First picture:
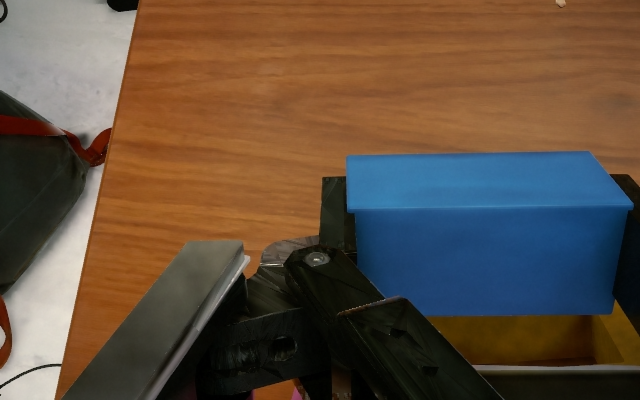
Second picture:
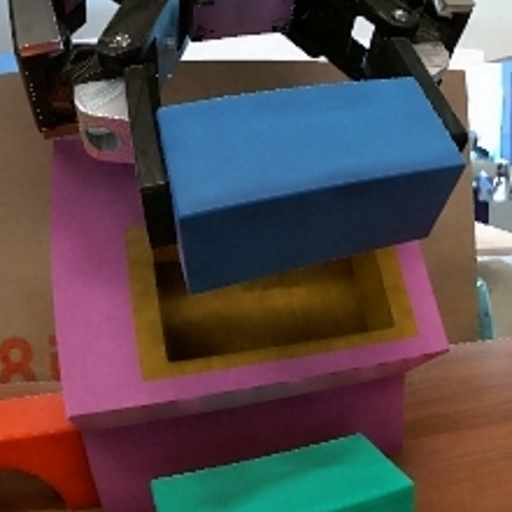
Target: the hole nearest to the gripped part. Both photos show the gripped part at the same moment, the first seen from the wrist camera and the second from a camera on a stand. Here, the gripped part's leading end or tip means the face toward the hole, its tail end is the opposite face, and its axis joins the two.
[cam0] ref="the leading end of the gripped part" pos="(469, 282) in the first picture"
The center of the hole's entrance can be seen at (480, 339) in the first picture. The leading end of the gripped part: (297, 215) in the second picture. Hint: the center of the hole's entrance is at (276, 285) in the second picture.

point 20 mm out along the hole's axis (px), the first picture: (473, 269)
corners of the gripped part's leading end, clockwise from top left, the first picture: (346, 252), (574, 250), (613, 316), (348, 318)
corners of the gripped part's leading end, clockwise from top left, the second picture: (165, 194), (385, 154), (429, 238), (189, 297)
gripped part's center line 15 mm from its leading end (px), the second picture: (304, 175)
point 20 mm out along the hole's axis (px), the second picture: (296, 255)
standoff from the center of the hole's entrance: 0.0210 m
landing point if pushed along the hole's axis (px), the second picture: (276, 251)
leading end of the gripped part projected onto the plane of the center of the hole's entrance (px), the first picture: (477, 358)

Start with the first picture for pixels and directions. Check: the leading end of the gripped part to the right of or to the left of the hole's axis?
left

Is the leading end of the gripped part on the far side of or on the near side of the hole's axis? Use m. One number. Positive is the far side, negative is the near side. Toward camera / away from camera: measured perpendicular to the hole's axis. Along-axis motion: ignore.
-0.0098

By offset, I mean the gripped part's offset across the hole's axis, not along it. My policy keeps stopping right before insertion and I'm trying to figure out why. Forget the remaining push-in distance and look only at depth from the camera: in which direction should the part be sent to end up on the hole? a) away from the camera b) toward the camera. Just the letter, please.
a

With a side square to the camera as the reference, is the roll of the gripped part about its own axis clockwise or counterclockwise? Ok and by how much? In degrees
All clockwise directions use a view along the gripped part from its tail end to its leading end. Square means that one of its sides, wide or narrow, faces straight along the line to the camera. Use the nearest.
counterclockwise, 12°

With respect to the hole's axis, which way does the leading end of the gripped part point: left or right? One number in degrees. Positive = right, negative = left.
-9

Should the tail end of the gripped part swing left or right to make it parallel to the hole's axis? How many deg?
left, 9°

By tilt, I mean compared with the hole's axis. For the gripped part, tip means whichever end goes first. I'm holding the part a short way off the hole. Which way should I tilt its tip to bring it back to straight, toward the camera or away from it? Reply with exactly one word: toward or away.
toward

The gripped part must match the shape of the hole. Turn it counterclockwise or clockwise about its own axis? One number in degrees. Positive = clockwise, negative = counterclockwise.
5

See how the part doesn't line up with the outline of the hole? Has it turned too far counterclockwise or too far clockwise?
counterclockwise
